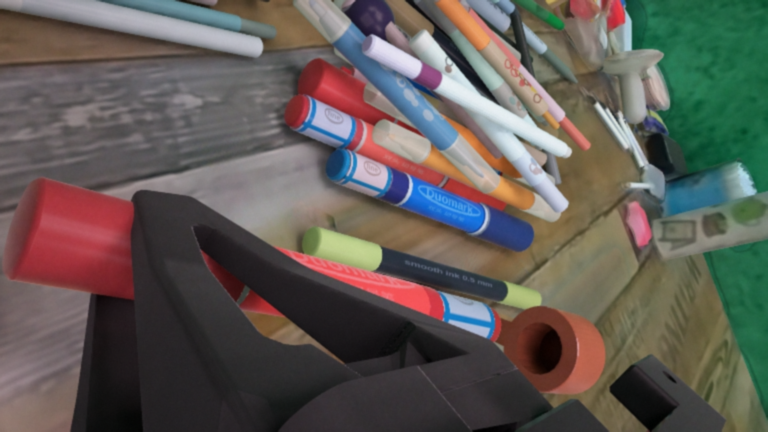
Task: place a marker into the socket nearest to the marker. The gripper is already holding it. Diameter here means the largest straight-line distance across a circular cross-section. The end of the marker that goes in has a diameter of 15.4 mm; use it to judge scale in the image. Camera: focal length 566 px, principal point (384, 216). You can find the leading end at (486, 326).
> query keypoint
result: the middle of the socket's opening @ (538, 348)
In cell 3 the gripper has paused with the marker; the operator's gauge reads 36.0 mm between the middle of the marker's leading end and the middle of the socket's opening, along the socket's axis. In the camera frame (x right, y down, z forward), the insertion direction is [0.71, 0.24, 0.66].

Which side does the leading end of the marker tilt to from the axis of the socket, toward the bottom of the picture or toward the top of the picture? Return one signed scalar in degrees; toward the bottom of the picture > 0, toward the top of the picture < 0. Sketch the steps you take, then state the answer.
Leading end at (486, 326)
50 mm back along its center line: (386, 304)
If it were straight, that would be at (386, 307)
The difference has a component of 2.1 px toward the top of the picture
At about 3.41 px/mm, that's 2.1 / 3.41 = 0.6 mm
Its tail end leans asin(0.6 / 50) = 1° that way, so its leading end points toward the bottom of the picture
Answer: 1
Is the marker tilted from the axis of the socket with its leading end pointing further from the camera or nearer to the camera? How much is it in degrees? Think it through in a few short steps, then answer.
Leading end at (486, 326)
50 mm back along its center line: (386, 304)
If it were straight, that would be at (386, 307)
The difference has a component of 0.6 px further from the camera
At about 2.33 px/mm, that's 0.6 / 2.33 = 0.3 mm
Its tail end leans asin(0.3 / 50) = 0° that way
Answer: 0 deg
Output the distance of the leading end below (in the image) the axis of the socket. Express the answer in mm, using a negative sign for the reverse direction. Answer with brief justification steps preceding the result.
Leading end at (486, 326), socket at (538, 348)
Gap along the axis ≈ 36.0 mm
Pushed straight in, it lands at (540, 336)
Its miss has a component of 11.4 px toward the top of the picture
Scale that way ≈ 2.57 px/mm
Offset = 11.4 / 2.57 = 4.4 mm
Answer: -4.4
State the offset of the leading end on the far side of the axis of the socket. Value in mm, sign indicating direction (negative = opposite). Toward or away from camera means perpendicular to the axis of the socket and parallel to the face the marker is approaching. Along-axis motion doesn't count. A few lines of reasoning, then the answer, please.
Leading end at (486, 326), socket at (538, 348)
Gap along the axis ≈ 36.0 mm
Pushed straight in, it lands at (540, 336)
Its miss has a component of 0.2 px nearer to the camera
Scale that way ≈ 2.26 px/mm
Offset = 0.2 / 2.26 = 0.1 mm
Answer: -0.1
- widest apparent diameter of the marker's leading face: 40 px
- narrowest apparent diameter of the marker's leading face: 32 px
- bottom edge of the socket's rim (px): (535, 374)
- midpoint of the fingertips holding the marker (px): (143, 230)
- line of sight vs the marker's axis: 37 deg
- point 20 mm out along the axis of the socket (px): (509, 343)
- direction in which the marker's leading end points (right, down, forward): [0.71, 0.25, 0.65]
